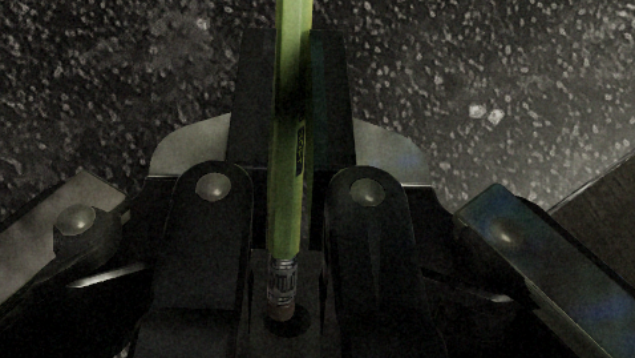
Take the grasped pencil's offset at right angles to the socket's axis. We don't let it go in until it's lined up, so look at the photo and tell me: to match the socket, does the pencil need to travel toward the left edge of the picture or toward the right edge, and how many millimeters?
Toward the right edge, 1.7 mm
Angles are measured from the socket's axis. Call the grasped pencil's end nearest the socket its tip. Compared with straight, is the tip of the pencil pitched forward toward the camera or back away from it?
The tip is pitched back away from the camera.
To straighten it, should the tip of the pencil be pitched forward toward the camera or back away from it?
The tip should be pitched forward toward the camera.
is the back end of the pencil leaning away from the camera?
no
